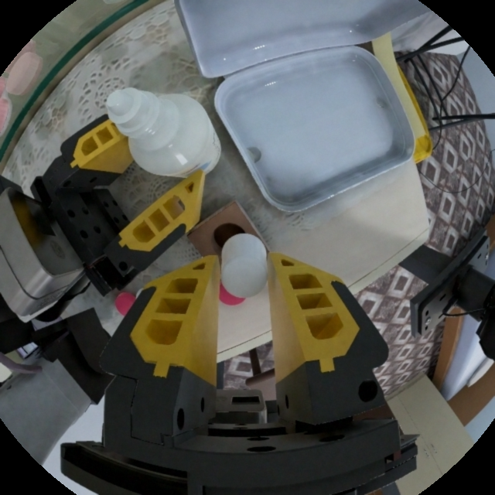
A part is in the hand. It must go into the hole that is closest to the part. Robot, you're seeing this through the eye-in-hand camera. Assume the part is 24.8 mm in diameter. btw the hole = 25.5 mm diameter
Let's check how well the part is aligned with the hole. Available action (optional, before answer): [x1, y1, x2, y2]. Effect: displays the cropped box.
[200, 190, 300, 290]
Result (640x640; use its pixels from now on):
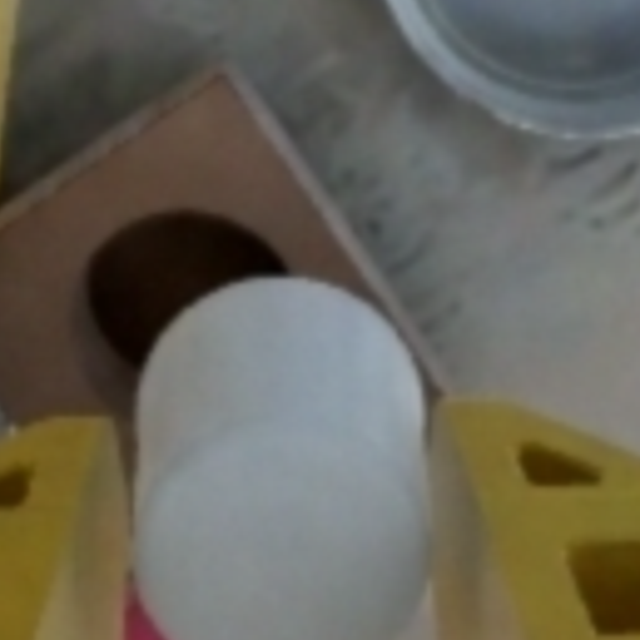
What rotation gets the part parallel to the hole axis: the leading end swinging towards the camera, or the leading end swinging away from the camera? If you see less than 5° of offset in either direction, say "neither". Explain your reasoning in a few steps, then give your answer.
If it were straight, the part would be seen about 20° from end-on
It's seen about 19° from end-on
Its back end leans 20 - 19 = 1° towards the camera, so its leading end points away from the camera
Answer: neither
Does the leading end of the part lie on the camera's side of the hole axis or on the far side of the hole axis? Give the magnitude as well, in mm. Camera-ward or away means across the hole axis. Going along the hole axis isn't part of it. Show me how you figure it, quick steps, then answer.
Leading end at (280, 415), hole at (185, 325)
Gap along the axis ≈ 30.6 mm
Pushed straight in, it lands at (272, 319)
Its miss has a component of 8.8 px towards the camera
Scale that way ≈ 8.86 px/mm
Offset = 8.8 / 8.86 = 1.0 mm
Answer: Camera's side, 1.0 mm
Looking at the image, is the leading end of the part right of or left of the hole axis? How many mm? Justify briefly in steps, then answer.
Leading end at (280, 415), hole at (185, 325)
Gap along the axis ≈ 30.6 mm
Pushed straight in, it lands at (272, 319)
Its miss has a component of 87.0 px right
Scale that way ≈ 9.21 px/mm
Offset = 87.0 / 9.21 = 9.4 mm
Answer: Right, 9.4 mm
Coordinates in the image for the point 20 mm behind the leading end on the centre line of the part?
(281, 505)
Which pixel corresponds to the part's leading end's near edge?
(286, 276)
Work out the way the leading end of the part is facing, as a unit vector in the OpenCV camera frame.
[-0.02, -0.29, 0.96]
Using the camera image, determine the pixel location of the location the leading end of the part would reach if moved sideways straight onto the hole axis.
(170, 423)
